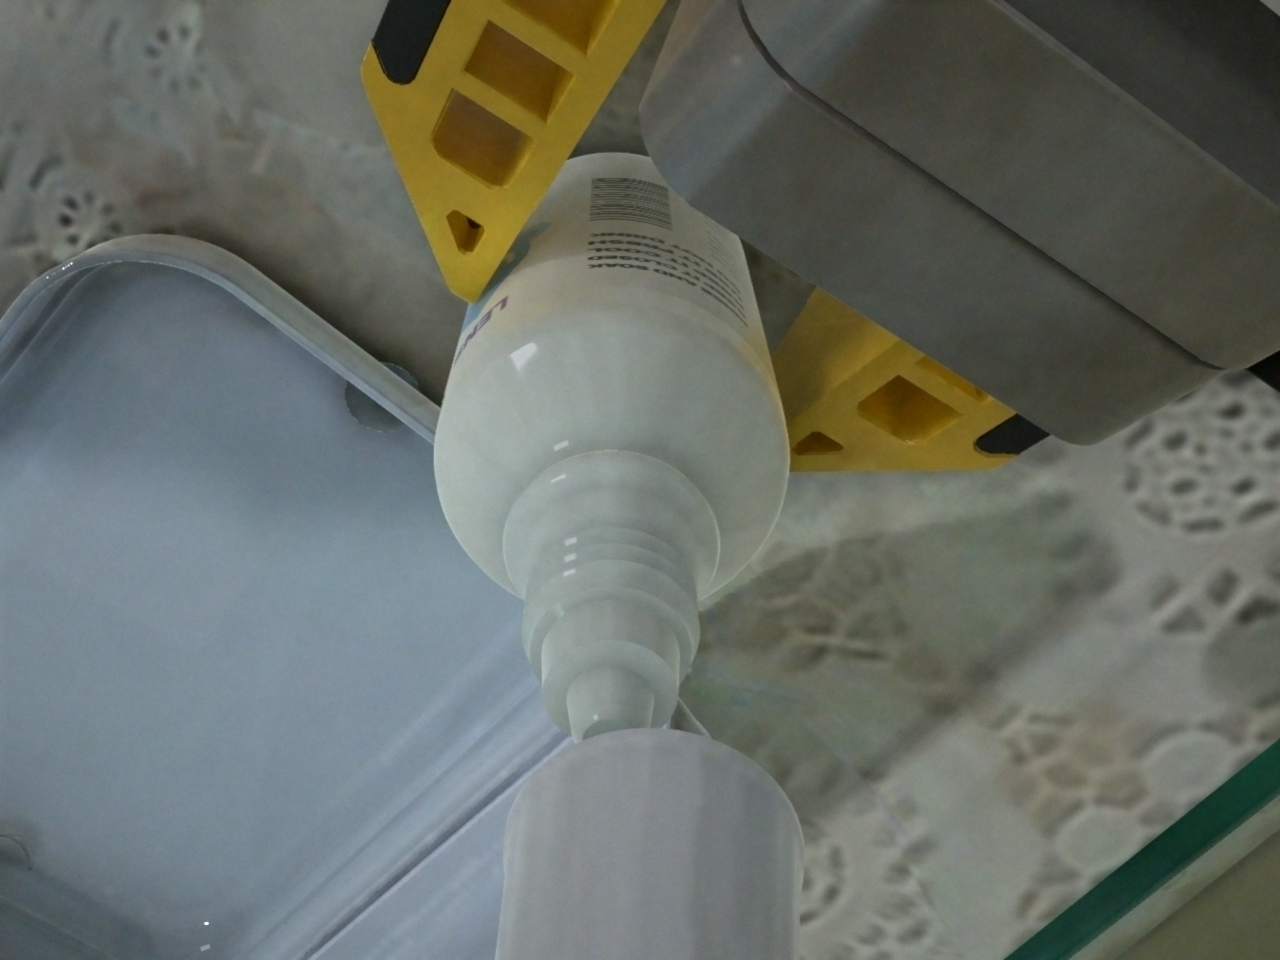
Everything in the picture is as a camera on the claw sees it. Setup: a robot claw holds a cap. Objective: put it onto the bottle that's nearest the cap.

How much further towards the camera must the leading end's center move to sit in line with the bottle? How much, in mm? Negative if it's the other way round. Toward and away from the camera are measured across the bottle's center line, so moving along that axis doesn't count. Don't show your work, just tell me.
1.9
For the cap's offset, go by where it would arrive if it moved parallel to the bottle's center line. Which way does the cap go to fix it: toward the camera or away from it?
Toward the camera, 1.9 mm.
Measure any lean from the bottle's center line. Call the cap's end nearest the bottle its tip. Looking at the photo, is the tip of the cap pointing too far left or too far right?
It's pointing too far right.
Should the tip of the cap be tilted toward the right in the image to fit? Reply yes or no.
no
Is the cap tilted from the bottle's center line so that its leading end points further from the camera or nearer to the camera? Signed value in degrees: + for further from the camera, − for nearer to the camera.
6
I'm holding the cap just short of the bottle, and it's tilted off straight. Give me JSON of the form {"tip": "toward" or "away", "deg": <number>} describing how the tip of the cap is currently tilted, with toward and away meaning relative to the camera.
{"tip": "away", "deg": 6}
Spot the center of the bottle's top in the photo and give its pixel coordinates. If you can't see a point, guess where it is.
(609, 740)
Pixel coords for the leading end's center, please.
(653, 849)
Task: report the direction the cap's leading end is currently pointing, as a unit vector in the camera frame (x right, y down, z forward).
[0.05, -0.39, 0.92]
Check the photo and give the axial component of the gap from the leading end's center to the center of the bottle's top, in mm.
11.4
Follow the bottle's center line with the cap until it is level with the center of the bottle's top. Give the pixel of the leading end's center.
(652, 757)
